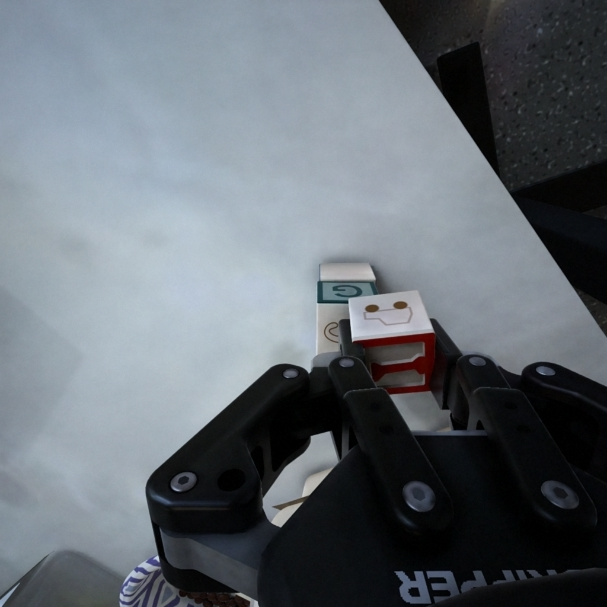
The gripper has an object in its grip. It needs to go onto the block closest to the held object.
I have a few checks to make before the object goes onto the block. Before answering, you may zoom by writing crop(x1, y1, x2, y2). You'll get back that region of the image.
crop(280, 180, 560, 460)
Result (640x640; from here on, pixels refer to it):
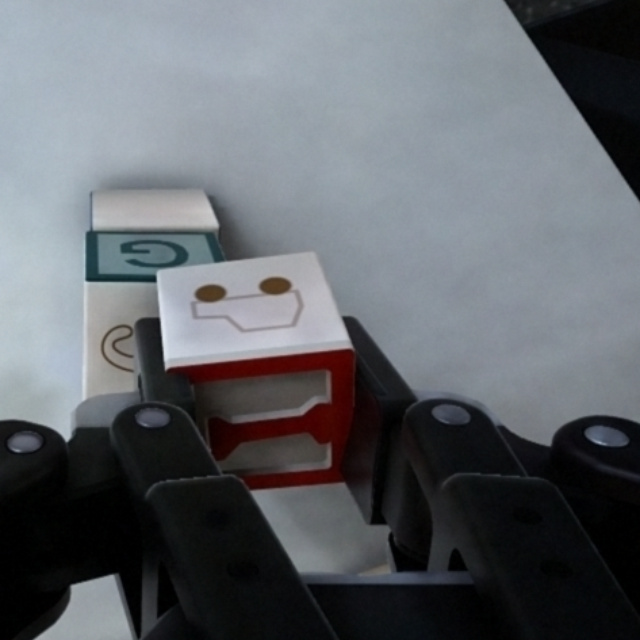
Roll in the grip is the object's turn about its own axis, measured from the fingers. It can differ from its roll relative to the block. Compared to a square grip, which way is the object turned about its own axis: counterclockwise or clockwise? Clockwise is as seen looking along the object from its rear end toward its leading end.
counterclockwise
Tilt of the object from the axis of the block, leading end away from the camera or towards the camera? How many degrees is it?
towards, 10°
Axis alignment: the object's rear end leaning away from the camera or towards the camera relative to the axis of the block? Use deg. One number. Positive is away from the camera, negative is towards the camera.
10
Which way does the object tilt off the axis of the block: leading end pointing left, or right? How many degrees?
right, 4°
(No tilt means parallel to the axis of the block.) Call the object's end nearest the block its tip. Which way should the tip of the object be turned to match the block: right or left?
Left
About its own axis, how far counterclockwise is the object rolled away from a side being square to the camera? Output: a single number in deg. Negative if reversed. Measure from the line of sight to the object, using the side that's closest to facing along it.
-6
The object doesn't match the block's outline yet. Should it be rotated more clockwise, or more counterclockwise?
It should be rotated more clockwise.
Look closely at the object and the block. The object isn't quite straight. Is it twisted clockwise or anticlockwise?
anticlockwise
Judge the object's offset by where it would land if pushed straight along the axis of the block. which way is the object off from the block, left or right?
right
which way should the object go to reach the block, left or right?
left
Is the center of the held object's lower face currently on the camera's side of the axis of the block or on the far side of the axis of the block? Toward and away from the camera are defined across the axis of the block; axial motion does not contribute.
camera's side
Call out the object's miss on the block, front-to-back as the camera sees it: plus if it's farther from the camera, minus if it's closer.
-3.0 mm
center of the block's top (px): [156, 348]
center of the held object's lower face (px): [240, 322]
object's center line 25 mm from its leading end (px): [258, 407]
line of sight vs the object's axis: 37°
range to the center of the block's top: 18.4 cm
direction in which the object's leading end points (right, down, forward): [0.05, -0.55, 0.83]
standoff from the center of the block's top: 0.0036 m
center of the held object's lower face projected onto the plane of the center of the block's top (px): [237, 314]
